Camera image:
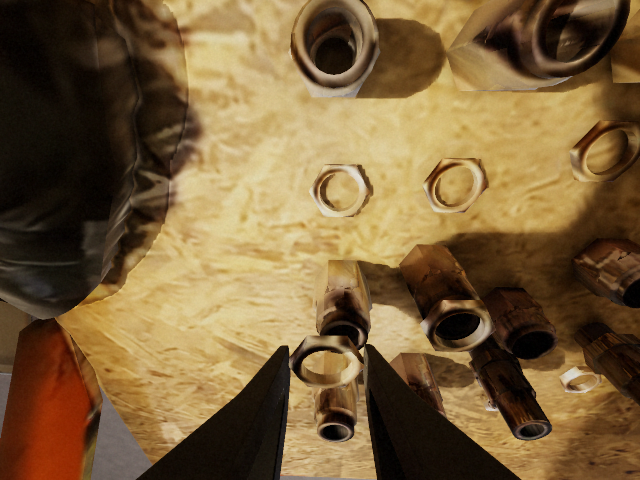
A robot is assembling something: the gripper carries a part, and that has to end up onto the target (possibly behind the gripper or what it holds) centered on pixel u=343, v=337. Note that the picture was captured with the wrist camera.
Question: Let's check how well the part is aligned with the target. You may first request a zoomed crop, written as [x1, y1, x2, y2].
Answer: [240, 270, 390, 420]
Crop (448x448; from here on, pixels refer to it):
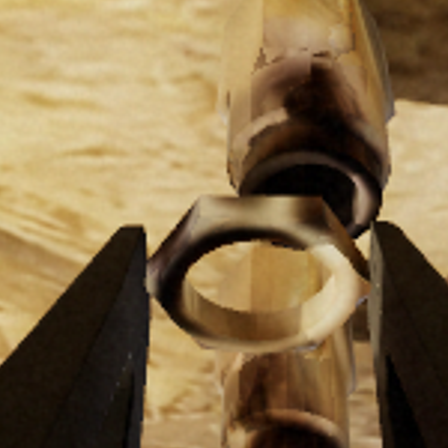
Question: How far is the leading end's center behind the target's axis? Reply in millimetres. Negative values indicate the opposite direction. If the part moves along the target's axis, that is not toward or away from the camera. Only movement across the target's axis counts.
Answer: -4
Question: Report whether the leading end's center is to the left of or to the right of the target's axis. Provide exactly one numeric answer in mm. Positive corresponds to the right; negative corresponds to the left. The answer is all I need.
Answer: -7
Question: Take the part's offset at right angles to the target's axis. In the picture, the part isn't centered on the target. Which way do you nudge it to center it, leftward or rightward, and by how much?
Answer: Rightward, 7 mm
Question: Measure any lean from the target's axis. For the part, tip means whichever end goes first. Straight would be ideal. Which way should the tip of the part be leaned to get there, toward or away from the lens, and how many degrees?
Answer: Away from the lens, 2°
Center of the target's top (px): (309, 200)
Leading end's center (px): (258, 265)
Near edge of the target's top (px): (310, 145)
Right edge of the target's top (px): (383, 201)
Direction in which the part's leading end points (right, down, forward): [0.01, -0.49, 0.87]
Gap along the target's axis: 15 mm
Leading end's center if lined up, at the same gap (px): (314, 289)
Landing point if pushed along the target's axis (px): (260, 178)
